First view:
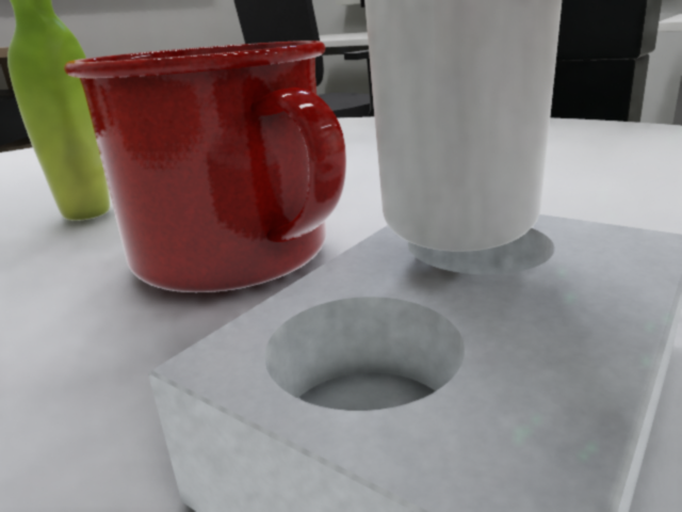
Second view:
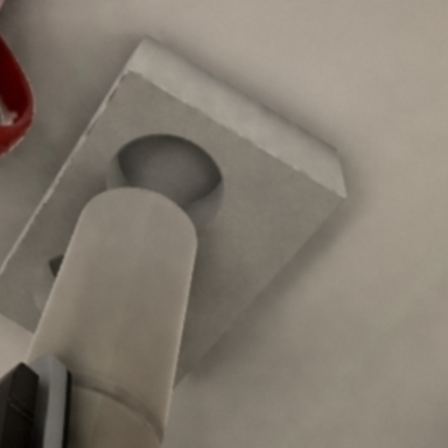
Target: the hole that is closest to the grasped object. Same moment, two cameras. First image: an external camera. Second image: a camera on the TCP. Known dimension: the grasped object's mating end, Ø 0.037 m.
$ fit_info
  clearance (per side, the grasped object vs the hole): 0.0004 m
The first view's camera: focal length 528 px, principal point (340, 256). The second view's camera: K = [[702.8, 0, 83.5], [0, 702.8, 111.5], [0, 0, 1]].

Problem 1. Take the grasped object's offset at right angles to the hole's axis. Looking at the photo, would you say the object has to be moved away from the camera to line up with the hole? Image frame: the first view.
Yes
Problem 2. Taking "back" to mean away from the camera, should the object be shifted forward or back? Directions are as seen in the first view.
back
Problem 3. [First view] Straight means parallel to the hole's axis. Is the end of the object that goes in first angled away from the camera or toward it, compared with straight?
away
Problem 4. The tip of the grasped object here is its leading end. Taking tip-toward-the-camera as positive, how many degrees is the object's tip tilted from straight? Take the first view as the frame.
-9 degrees
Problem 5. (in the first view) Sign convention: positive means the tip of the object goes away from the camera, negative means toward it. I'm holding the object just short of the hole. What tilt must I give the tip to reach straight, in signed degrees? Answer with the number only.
-9
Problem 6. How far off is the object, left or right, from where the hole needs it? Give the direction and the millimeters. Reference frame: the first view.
5.1 mm left
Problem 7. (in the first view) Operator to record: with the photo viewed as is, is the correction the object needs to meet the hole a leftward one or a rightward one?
Rightward
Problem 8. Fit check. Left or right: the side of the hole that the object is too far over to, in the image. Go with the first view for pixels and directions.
Left
